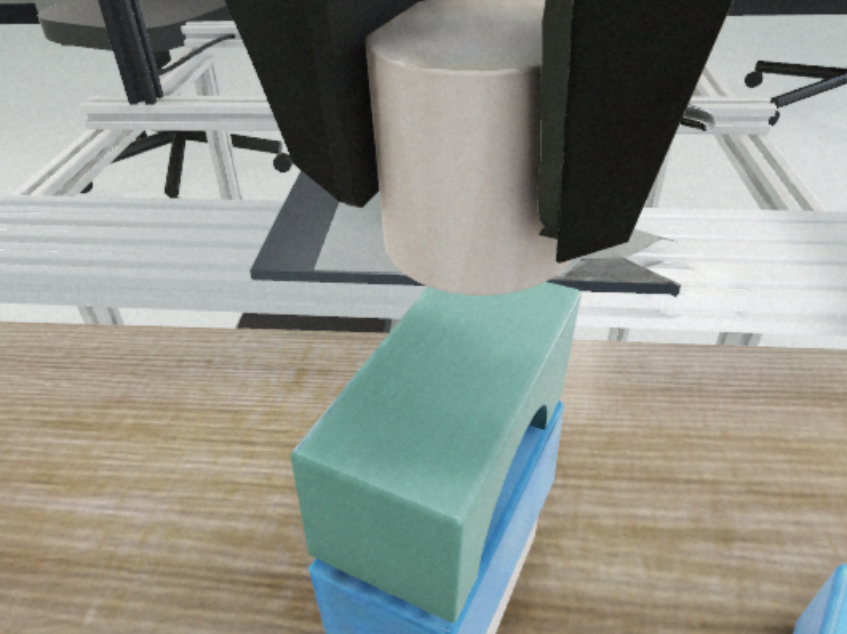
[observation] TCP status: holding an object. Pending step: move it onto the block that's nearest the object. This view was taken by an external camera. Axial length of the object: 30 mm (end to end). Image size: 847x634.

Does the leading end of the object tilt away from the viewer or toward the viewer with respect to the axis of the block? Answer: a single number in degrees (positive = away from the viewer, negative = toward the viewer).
2

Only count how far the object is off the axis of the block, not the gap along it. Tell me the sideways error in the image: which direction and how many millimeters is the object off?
Right, 3.6 mm

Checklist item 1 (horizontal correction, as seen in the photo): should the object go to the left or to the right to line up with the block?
Left

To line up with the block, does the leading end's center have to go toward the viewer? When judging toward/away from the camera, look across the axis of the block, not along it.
no

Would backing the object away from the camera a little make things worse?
No

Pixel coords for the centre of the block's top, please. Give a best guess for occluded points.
x=454, y=359

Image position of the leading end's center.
x=480, y=236

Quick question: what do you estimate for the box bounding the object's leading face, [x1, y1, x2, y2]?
[384, 188, 578, 296]

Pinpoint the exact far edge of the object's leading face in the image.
x=480, y=187

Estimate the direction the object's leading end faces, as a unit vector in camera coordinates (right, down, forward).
[0.06, 0.75, 0.65]

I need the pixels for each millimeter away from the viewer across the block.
3.7

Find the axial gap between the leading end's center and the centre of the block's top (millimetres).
27.9 mm

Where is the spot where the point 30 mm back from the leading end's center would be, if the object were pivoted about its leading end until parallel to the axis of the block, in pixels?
x=489, y=23

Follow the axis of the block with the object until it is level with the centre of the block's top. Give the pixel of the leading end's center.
x=474, y=373

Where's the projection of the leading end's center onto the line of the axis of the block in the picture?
x=456, y=224
